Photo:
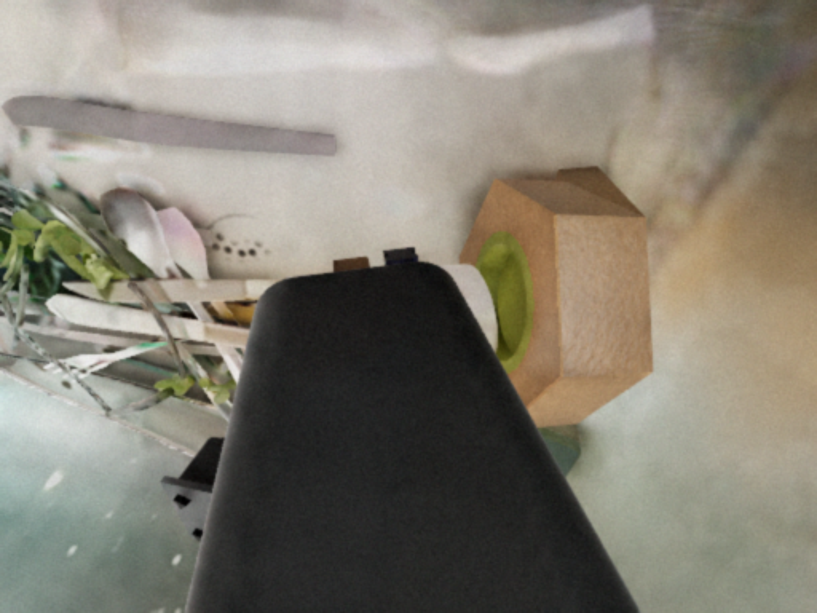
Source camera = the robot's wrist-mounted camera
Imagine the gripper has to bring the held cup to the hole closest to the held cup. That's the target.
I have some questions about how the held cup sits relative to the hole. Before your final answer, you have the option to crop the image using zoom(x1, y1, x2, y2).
zoom(400, 180, 620, 400)
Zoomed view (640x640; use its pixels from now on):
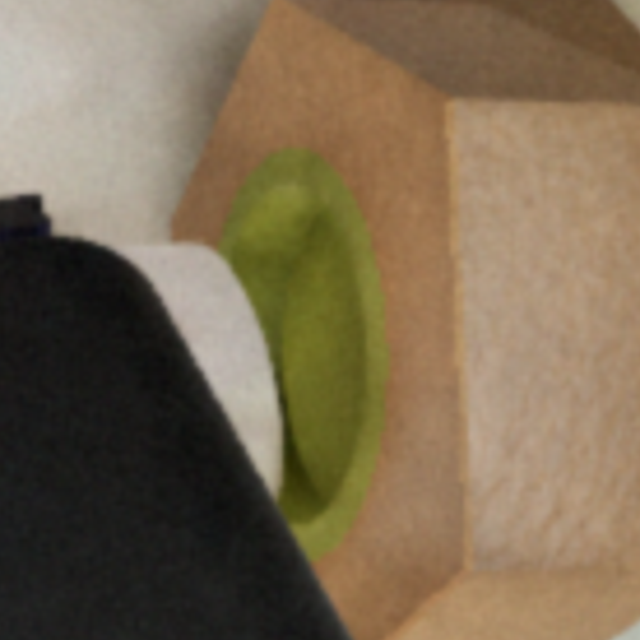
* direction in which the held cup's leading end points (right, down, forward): [0.96, -0.19, 0.21]
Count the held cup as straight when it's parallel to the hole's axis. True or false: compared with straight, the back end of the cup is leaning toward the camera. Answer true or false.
false
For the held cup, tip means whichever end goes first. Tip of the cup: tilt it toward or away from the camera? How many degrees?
Away, 2.0°
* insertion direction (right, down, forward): [0.97, -0.02, 0.24]
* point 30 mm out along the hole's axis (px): (91,359)
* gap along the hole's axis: 9.1 mm
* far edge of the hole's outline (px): (218,358)
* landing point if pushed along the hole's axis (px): (277,386)
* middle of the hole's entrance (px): (283,355)
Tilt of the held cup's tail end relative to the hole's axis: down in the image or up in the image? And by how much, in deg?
10.1° down
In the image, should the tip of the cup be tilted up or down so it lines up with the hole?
down
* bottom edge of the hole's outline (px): (287,526)
